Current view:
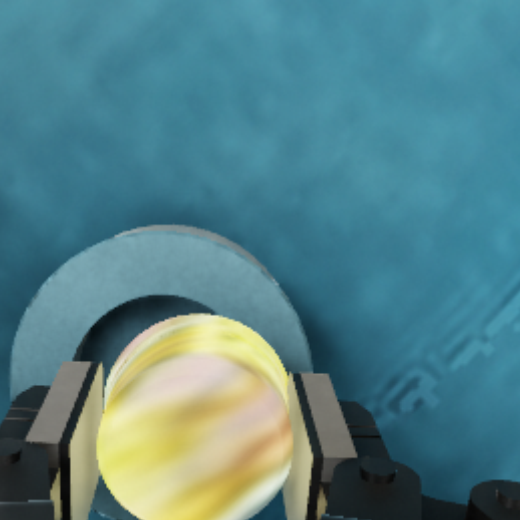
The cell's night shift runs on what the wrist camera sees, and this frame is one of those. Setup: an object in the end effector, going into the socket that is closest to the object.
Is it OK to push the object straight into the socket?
Not yet. Swing the object's tail end 9° up in the image, pivoting on its leading end. Shift the object 8.4 mm left and 2.0 mm down in the image. Then slide it straight in.
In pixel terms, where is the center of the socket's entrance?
[159, 385]
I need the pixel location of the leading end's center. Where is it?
[196, 400]
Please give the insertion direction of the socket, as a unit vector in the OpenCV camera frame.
[0.03, -0.21, 0.98]
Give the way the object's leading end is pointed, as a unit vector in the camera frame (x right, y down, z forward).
[0.04, -0.36, 0.93]
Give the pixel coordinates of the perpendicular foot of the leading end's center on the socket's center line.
[152, 410]
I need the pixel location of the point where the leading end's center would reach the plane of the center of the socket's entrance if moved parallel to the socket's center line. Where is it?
[198, 376]
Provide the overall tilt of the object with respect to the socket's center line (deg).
9°
